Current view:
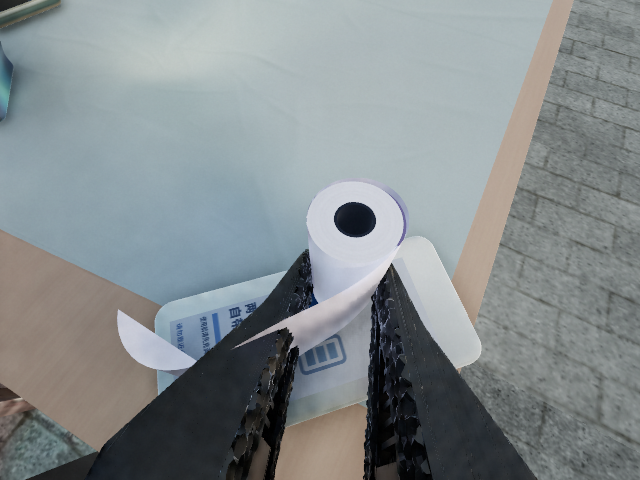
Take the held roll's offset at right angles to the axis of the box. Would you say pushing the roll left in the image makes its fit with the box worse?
Yes
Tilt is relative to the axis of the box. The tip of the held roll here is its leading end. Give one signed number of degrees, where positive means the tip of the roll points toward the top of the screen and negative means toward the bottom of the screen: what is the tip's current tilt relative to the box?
-4
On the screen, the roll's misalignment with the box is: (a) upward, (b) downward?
(a) upward
